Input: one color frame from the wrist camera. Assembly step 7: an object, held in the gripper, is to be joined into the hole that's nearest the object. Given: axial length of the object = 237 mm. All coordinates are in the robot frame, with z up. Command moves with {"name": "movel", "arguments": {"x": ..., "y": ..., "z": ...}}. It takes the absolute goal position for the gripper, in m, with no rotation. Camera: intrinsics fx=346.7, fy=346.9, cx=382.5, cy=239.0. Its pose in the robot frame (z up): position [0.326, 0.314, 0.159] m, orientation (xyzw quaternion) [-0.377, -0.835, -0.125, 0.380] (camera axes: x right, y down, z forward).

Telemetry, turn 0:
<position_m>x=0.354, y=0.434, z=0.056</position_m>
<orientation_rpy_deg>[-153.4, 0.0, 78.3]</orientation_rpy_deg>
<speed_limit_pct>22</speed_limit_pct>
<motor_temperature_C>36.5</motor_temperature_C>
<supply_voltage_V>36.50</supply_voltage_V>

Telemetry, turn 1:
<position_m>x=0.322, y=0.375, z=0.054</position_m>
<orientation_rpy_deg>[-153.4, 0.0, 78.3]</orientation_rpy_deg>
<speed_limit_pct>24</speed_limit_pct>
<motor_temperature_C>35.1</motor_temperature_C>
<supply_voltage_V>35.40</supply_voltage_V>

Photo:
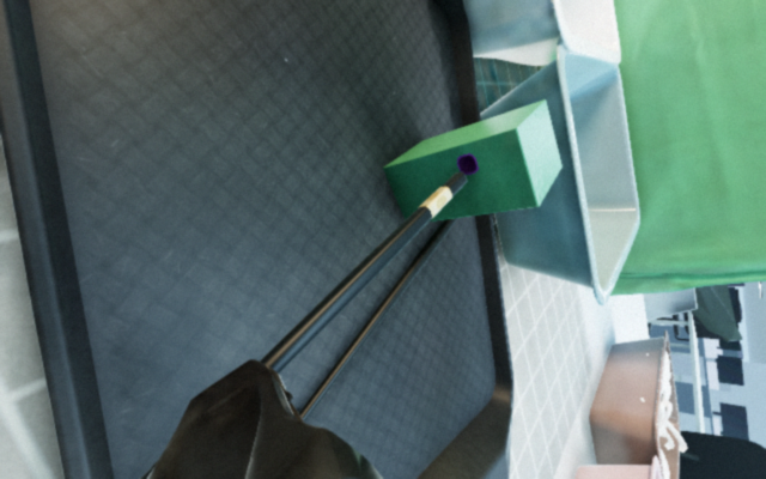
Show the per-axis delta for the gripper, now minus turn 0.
x=-0.032, y=-0.059, z=-0.002
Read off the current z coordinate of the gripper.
0.054 m
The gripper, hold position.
{"name": "movel", "arguments": {"x": 0.322, "y": 0.375, "z": 0.054}}
